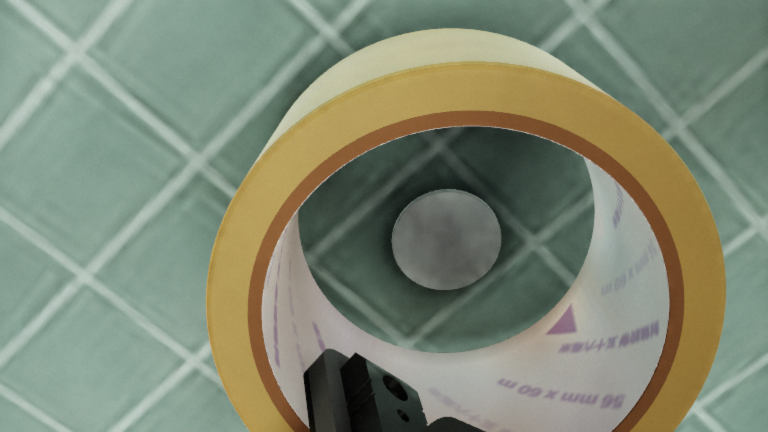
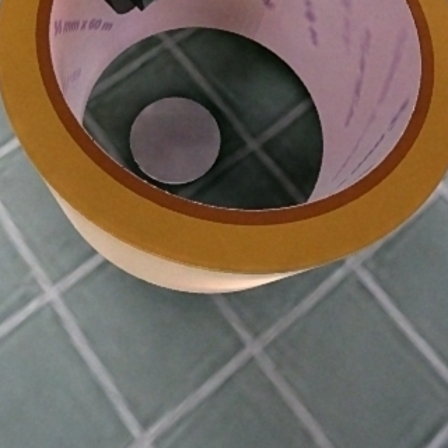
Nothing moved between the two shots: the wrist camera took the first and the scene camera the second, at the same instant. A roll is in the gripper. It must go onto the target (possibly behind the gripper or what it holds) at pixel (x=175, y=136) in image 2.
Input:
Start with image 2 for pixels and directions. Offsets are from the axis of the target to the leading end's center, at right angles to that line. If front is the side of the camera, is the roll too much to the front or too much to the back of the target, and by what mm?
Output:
Too much to the back, 0.8 mm.
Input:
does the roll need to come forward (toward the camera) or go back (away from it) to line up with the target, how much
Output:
forward, 0.8 mm
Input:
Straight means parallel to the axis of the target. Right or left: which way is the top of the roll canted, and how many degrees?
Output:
Right, 4 degrees
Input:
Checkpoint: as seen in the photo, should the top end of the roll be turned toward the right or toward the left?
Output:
left
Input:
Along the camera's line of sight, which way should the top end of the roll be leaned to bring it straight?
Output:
Toward the camera
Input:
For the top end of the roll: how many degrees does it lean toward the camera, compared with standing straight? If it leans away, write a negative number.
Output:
-2°
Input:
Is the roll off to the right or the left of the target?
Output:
It's off to the right.
